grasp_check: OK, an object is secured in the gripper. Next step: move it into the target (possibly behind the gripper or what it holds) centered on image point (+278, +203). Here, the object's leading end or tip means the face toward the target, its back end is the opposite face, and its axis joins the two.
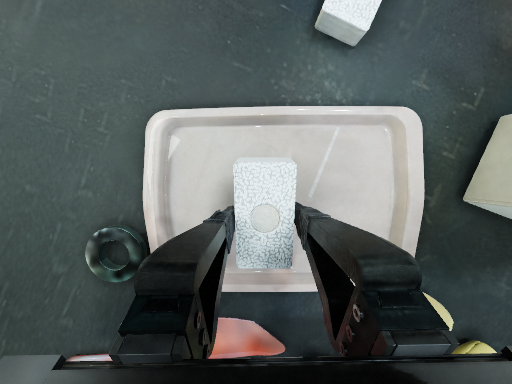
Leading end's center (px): [263, 207]
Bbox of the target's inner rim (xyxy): [148, 116, 410, 282]
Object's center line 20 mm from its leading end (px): [264, 218]
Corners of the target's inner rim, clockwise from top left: [148, 118], [410, 116], [399, 281], [157, 282]
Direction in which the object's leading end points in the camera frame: [0.01, -0.28, 0.96]
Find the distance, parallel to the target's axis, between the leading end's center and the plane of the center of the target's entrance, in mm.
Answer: Can't tell exactly when looking along the axis: probably 10 to 29 mm. A look from the side would help.
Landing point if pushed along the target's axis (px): [262, 202]
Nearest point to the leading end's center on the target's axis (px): [282, 208]
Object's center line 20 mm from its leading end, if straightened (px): [265, 213]
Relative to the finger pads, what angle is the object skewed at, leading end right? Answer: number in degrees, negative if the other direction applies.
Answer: 1
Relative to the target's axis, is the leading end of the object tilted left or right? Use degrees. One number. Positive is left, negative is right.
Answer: 0
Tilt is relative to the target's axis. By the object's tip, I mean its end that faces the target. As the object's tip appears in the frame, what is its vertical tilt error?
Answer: Tip tilted up
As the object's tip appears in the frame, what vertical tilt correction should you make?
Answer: Tip tilted down
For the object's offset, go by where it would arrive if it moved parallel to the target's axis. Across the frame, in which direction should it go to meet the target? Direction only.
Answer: right
